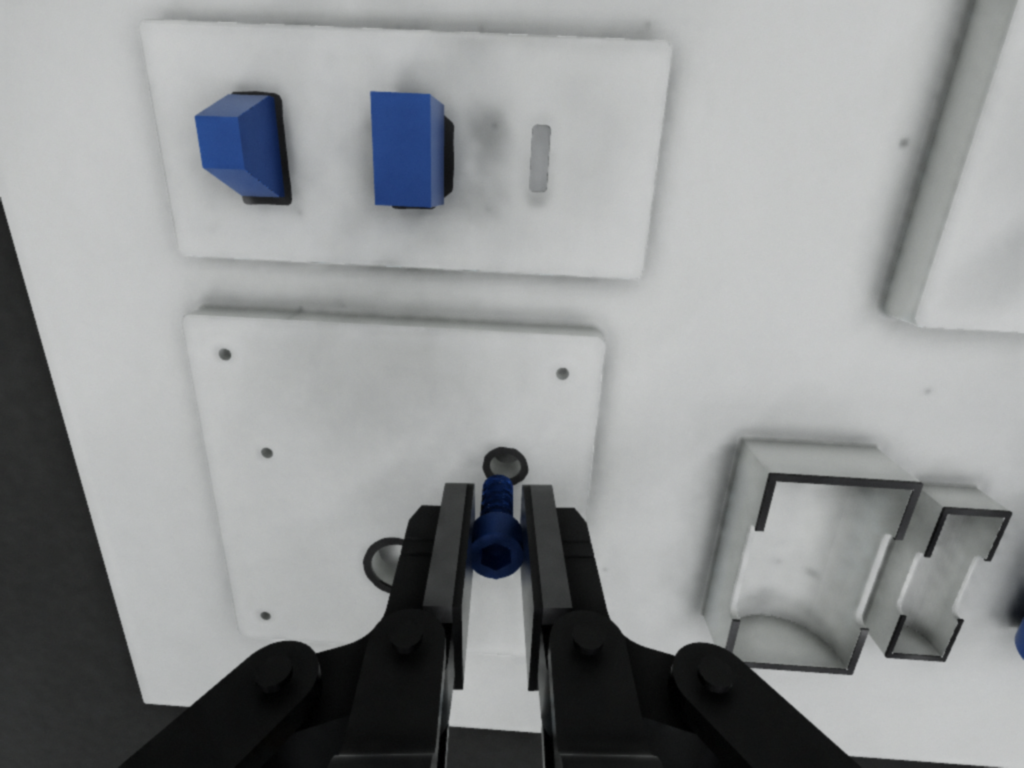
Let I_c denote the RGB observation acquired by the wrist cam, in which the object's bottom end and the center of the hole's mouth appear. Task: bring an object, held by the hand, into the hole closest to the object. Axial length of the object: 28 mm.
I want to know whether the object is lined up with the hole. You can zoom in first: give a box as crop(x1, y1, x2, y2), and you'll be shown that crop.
crop(430, 420, 560, 550)
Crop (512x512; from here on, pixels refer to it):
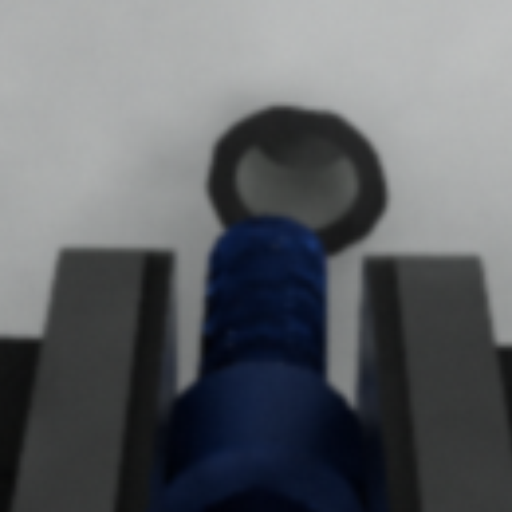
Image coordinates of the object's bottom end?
(267, 261)
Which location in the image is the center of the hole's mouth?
(296, 185)
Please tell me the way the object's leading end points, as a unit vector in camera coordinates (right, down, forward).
[-0.02, -0.38, 0.93]
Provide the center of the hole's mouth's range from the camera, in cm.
15.2 cm
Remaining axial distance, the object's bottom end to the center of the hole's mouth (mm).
7.7 mm
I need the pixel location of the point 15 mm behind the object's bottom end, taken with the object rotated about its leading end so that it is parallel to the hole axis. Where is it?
(250, 390)
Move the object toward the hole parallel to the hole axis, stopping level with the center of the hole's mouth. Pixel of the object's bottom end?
(274, 203)
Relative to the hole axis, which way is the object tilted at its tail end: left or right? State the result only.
Right
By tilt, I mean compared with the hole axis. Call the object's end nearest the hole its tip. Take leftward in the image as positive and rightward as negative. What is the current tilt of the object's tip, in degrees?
4°
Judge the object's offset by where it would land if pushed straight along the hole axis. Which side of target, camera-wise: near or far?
Far.
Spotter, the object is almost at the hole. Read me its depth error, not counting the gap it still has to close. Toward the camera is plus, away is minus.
-1.7 mm
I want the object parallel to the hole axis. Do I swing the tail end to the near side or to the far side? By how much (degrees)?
1 deg to the near side
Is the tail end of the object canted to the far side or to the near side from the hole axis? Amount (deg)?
1 deg to the far side
